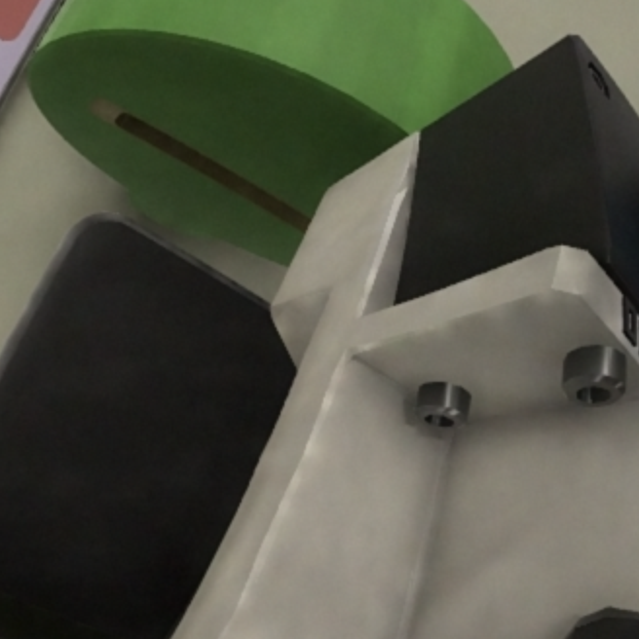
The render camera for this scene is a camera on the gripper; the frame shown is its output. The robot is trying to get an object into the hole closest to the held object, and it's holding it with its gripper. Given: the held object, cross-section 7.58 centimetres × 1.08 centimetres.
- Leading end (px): [216, 272]
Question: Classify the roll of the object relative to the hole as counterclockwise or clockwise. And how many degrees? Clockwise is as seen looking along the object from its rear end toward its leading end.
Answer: 0°
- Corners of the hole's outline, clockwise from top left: [122, 110], [373, 259], [348, 260], [111, 123]
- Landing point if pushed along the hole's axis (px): [249, 196]
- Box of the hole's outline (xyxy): [111, 110, 373, 260]
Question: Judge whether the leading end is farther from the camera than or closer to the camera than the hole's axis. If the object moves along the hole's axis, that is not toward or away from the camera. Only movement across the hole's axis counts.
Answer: Farther
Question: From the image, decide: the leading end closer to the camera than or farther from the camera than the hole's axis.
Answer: Farther
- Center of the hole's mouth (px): [249, 191]
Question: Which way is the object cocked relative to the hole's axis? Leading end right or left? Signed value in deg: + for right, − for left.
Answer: 2
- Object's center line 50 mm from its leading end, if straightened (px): [131, 451]
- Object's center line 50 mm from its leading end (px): [123, 449]
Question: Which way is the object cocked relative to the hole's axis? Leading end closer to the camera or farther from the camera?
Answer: Farther
